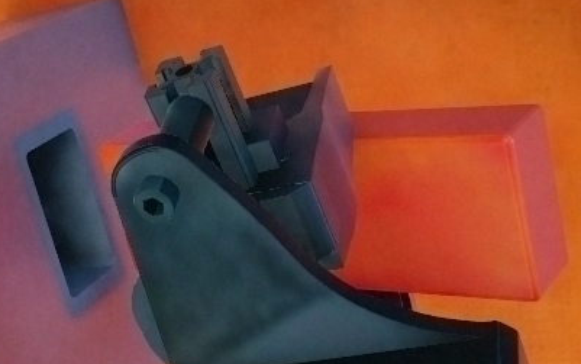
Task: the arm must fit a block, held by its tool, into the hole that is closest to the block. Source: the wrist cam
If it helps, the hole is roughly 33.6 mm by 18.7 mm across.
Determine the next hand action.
Swing the block's tail end 6° up in the image and 8° farther from the camera, pivoting on its leading end. Roll it 3° clockwise, as seen from its tail end. Move the block 1.6 mm down in the image and 2.0 mm closer to the camera. Then guide it straight in.

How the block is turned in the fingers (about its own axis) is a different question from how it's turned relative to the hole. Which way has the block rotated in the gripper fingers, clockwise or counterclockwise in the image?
Clockwise

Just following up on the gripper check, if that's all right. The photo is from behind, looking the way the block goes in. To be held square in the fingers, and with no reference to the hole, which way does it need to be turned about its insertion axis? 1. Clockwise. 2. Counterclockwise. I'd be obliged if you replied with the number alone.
2

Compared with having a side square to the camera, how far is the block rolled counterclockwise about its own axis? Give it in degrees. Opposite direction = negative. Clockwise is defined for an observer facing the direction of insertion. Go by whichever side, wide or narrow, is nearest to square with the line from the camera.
+25

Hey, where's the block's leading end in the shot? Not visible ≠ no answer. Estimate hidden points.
(135, 196)

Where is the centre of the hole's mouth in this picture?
(72, 212)

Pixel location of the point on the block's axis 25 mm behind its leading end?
(231, 198)

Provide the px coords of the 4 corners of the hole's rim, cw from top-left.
(24, 154), (72, 126), (115, 265), (71, 300)

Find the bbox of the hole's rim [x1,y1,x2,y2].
[24, 126, 115, 300]

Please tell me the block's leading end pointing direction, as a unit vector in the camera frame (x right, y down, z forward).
[-0.73, -0.01, 0.68]

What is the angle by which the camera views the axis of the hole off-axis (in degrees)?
53

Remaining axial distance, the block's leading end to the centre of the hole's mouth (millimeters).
15.7 mm

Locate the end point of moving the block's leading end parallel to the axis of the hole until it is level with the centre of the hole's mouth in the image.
(76, 204)

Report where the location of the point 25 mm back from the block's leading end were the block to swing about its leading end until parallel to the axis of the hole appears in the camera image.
(239, 183)

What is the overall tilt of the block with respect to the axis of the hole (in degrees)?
10
